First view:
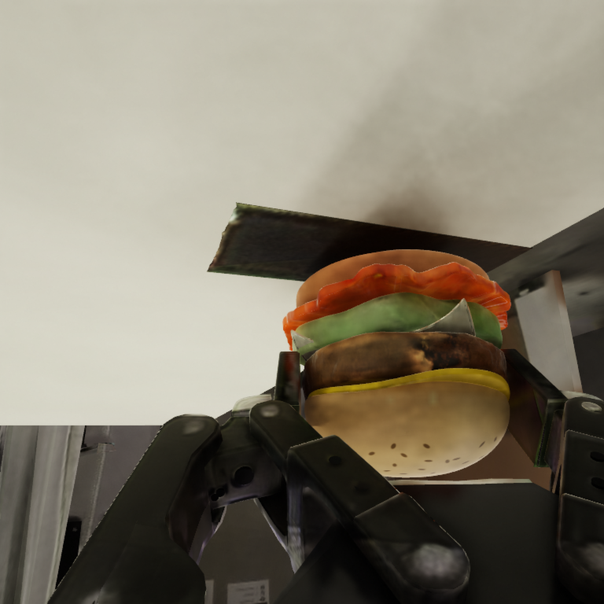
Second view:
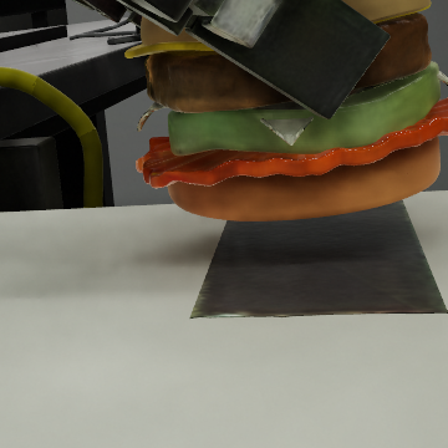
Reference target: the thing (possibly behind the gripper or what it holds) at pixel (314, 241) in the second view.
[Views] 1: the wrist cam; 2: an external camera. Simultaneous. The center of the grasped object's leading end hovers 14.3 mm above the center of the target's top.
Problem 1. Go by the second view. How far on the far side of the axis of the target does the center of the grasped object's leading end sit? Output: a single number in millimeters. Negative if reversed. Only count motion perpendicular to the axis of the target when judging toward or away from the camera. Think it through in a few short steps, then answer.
The second view: leading end at [299, 185], target at [314, 241]
The first view: leading end at [387, 292], target at [367, 260]
Let g be the gap along the axis, d the offset away from the second view's camera, and s the offset to the right in the second view
s ≈ -3.3 mm
In the second view it looks 15.2 mm out along the axis: 0.96 g + 0.27 d = 15.2
In the first view it looks 6.1 mm across the axis (right is positive): 0.87 d - 0.48 s = 6.1
Solving: g = 14.4 mm, d = 5.2 mm
=> +5.2
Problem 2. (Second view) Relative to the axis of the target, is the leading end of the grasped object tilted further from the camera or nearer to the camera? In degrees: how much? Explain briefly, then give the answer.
If it were straight, the grasped object would be seen about 78° from end-on
It's seen about 76° from end-on
Its rear end leans 78 - 76 = 2° nearer to the camera, so its leading end points further from the camera
=> further, 2°
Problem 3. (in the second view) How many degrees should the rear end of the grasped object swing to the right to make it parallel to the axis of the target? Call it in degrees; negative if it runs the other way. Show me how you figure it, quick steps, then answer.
Leading end at [299, 185]
20 mm back along its center line: [293, 110]
If it were straight, that would be at [296, 109]
The difference has a component of 3.2 px to the left
At about 4.01 px/mm, that's 3.2 / 4.01 = 0.8 mm
Its rear end leans asin(0.8 / 20) = 2° that way, so its leading end points to the right
=> +2
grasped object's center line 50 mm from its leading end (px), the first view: [402, 430]
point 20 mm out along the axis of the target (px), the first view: [372, 309]
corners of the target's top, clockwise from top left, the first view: [235, 202], [532, 248], [448, 296], [206, 272]
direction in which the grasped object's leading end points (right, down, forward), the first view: [-0.03, -0.92, 0.40]
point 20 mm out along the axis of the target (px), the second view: [311, 166]
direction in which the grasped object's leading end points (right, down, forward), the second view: [0.17, 0.93, 0.32]
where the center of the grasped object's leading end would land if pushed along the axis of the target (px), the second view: [301, 237]
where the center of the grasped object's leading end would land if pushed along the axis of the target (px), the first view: [383, 258]
